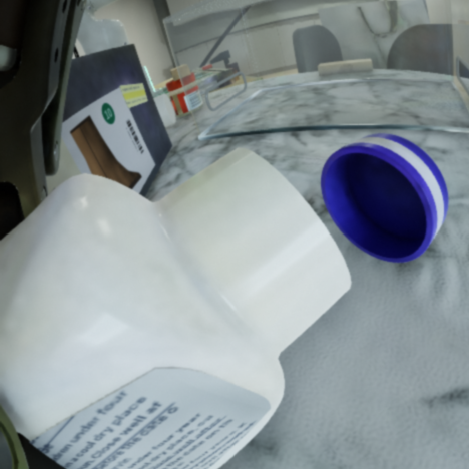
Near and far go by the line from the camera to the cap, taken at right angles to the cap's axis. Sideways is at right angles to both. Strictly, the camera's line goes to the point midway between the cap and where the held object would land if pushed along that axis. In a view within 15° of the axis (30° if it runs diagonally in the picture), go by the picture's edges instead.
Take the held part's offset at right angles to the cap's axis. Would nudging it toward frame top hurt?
Yes
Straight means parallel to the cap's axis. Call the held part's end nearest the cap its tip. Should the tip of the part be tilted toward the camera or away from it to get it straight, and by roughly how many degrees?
Away from the camera, 15°
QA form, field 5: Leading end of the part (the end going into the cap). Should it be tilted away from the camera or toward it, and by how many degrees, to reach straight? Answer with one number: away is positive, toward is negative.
15°
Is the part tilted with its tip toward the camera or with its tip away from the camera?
It's tilted 15° with its tip toward the camera.
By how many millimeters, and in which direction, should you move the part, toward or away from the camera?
12.3 mm away from the camera
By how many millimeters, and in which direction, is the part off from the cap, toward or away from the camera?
12.3 mm toward the camera
